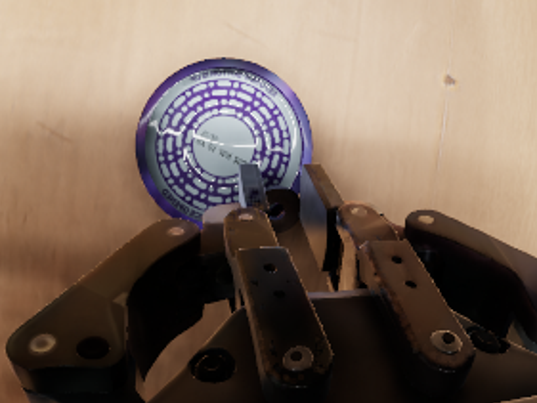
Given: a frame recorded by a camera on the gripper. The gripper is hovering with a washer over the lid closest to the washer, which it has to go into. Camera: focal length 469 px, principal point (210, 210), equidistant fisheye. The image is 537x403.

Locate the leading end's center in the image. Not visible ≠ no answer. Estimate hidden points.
(275, 208)
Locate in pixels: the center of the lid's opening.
(224, 145)
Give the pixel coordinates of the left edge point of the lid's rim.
(144, 146)
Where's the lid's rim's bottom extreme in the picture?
(224, 225)
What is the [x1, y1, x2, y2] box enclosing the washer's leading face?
[248, 185, 301, 231]
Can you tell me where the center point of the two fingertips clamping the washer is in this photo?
(275, 190)
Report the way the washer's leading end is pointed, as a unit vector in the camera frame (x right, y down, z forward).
[-0.04, -0.54, 0.84]
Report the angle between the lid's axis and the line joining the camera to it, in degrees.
3.3°
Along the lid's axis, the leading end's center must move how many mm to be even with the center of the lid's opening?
Can't tell exactly from nearly end-on: roughly 0 to 11 mm. A side view would help.
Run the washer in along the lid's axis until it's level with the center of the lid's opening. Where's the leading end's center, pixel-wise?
(272, 207)
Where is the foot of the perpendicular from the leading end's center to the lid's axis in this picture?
(225, 145)
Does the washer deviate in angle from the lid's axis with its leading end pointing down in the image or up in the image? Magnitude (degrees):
Hard to tell from this view: probably between 56.0° up and 23.0° down. A closer look or another angle would help.
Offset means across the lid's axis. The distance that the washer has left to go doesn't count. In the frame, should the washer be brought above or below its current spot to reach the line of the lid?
Above
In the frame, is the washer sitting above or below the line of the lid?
Below
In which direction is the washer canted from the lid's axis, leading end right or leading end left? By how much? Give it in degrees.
Hard to tell from this view: somewhere between 58.0° left and 21.0° right. A closer look or another angle would help.
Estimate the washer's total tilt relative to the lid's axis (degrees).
26.2°
